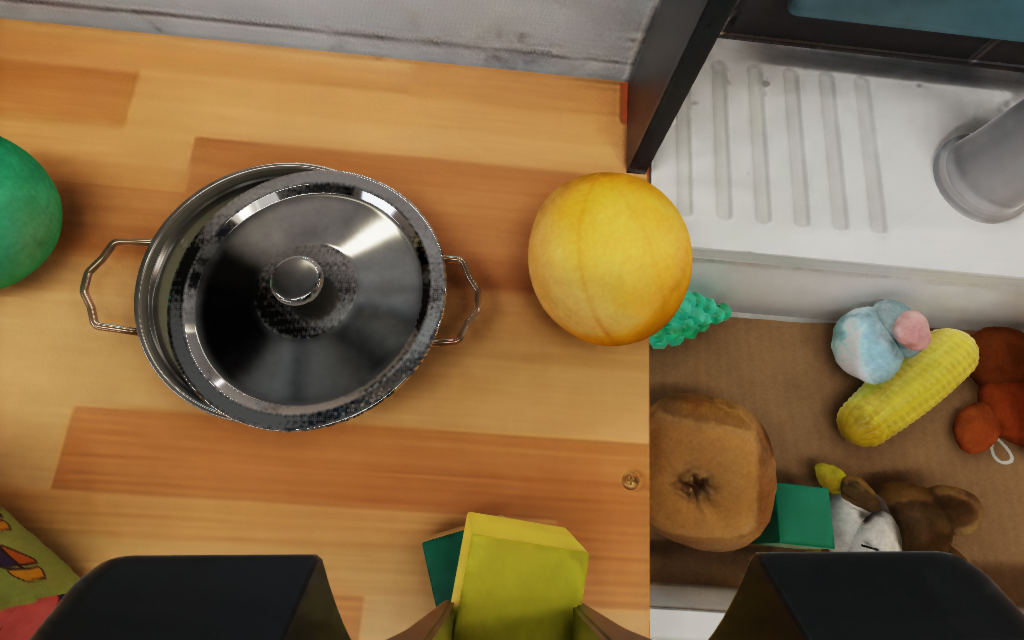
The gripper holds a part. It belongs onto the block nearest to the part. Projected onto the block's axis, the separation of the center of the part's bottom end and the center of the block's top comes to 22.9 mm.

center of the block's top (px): (475, 575)
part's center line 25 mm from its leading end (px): (518, 601)
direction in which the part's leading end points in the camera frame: [-0.11, 0.13, 0.99]
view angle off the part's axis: 17°
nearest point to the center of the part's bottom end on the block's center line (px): (476, 586)
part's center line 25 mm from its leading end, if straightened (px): (515, 584)
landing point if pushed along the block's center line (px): (503, 562)
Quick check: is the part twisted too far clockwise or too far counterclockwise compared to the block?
clockwise
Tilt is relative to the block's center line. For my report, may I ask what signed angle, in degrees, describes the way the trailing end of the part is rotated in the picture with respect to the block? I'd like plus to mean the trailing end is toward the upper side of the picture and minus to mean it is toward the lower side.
-9°
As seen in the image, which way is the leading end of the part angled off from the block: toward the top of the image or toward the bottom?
top
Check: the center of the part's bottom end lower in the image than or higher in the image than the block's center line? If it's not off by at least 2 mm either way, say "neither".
higher
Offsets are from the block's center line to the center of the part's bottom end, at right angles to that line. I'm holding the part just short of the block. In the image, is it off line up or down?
up
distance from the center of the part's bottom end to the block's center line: 10 mm
